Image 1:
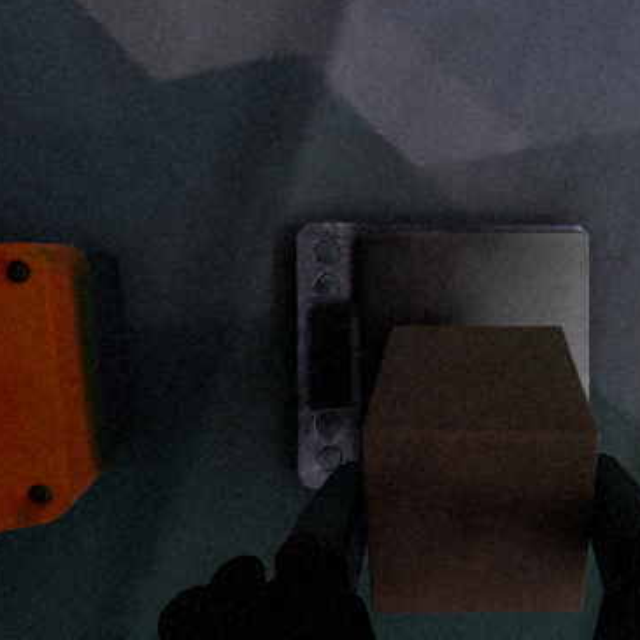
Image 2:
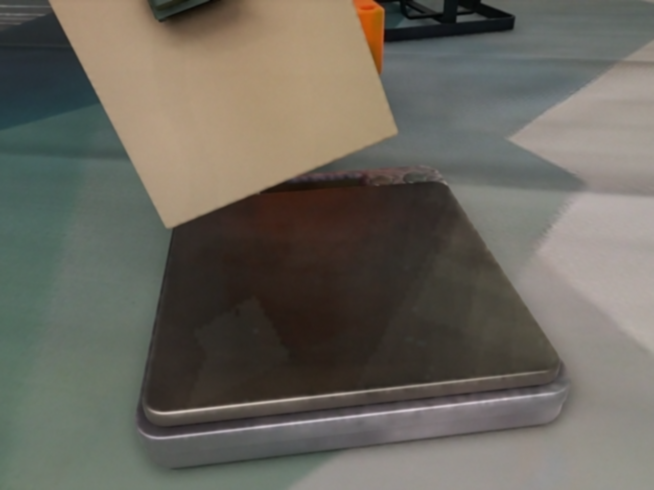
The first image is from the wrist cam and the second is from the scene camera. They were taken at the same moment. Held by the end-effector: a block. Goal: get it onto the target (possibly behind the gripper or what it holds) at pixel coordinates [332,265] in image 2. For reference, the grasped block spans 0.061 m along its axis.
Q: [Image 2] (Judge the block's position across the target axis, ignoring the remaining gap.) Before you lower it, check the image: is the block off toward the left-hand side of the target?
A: Yes

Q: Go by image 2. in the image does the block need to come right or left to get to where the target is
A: right

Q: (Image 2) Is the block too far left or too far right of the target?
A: left

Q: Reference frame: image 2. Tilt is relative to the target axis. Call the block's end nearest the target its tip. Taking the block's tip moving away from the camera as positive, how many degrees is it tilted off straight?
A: -14°

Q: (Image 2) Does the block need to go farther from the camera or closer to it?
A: Closer to the camera, by 10 mm.

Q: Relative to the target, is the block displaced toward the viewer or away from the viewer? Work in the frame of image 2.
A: Away from the viewer

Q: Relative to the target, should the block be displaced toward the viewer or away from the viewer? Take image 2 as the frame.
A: Toward the viewer

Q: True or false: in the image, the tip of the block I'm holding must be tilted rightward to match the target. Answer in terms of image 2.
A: False
